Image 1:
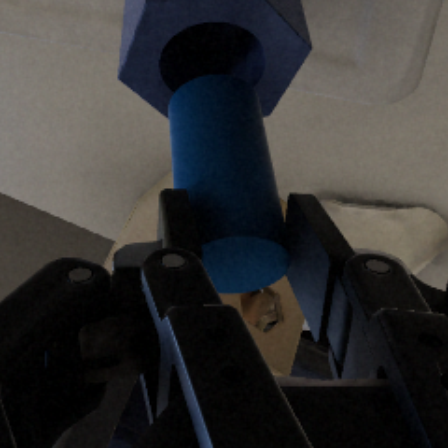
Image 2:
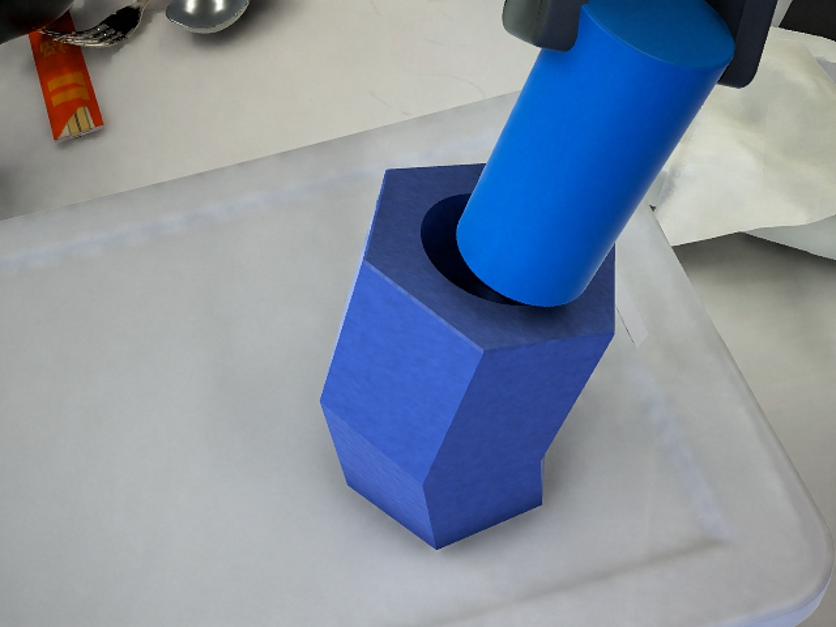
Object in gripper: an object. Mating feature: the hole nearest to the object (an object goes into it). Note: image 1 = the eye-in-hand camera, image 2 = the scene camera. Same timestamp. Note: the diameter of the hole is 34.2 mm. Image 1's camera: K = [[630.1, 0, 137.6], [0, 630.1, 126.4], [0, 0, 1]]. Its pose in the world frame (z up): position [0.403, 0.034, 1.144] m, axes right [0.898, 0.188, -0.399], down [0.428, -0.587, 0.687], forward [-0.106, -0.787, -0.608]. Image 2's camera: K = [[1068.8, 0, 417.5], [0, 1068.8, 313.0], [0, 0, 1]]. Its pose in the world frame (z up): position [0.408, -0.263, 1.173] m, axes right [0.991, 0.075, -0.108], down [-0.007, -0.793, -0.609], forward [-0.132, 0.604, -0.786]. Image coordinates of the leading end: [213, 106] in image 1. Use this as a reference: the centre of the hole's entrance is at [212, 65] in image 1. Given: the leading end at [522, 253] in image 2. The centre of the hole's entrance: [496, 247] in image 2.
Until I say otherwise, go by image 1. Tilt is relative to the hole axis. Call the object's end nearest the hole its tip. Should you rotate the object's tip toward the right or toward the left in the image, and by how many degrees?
Toward the right, 2.9°
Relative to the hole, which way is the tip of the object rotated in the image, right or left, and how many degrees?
Left, 2.9 degrees
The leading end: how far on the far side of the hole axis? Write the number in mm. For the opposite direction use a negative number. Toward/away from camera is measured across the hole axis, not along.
10
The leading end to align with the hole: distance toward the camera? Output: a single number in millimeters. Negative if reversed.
10
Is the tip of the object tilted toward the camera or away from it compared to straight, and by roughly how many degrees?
Toward the camera, 2.0°
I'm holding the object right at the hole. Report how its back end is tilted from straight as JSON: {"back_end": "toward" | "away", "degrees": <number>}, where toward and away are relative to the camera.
{"back_end": "away", "degrees": 2.0}
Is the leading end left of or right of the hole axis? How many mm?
left, 1 mm
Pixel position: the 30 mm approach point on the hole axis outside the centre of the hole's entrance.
[216, 132]
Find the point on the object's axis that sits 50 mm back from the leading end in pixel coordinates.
[231, 238]
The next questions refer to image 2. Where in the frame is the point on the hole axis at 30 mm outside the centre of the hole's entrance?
[542, 139]
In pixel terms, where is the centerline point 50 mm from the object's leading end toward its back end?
[632, 56]
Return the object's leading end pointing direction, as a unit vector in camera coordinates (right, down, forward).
[-0.31, 0.64, 0.70]
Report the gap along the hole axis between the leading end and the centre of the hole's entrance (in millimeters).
9 mm
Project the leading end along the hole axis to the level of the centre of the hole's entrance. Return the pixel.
[509, 281]
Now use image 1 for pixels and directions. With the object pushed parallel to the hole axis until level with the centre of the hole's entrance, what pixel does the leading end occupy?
[212, 88]
